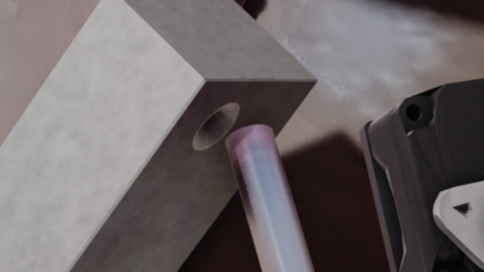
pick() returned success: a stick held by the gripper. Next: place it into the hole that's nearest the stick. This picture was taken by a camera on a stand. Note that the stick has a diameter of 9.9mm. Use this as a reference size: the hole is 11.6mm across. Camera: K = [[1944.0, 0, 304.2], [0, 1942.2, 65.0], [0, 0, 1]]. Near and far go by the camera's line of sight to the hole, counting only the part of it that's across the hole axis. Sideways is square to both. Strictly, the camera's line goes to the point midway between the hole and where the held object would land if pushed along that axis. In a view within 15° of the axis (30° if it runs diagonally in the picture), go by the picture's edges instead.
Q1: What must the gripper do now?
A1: Tilt the stick's back end 26° up in the image and 7° away from the camera, pivoting on its leading end. Move the stick 3 mm down in the image and 4 mm toward the camera. Then slide it straight in.
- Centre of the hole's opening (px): (216, 126)
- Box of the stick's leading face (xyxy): [225, 124, 272, 148]
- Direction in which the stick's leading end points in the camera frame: [-0.27, -0.85, 0.45]
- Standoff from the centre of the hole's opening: 5 mm
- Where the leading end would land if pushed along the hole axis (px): (232, 120)
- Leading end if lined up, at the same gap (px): (232, 142)
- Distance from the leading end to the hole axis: 5 mm
